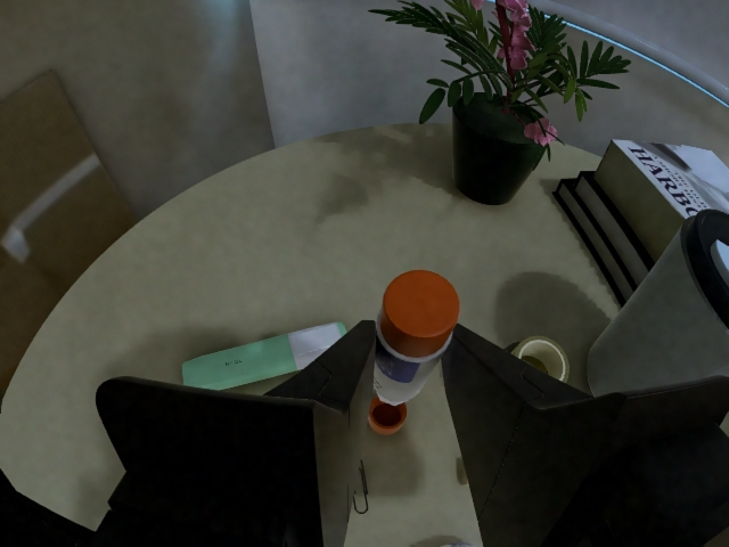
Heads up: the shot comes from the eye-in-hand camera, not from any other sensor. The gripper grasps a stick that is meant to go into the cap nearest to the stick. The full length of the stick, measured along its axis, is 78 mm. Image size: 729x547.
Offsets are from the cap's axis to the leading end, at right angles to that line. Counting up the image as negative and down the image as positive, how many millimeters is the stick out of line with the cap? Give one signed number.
+3.3 mm
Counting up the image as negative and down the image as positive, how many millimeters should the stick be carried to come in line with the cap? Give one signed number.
-3.3 mm
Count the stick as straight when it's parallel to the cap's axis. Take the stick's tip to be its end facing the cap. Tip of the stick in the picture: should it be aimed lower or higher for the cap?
lower
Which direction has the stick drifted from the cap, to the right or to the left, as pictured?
It has drifted to the left.
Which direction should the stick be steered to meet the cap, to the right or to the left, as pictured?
It should be steered to the right.
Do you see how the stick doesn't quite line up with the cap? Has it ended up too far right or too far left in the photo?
It's ended up too far left.
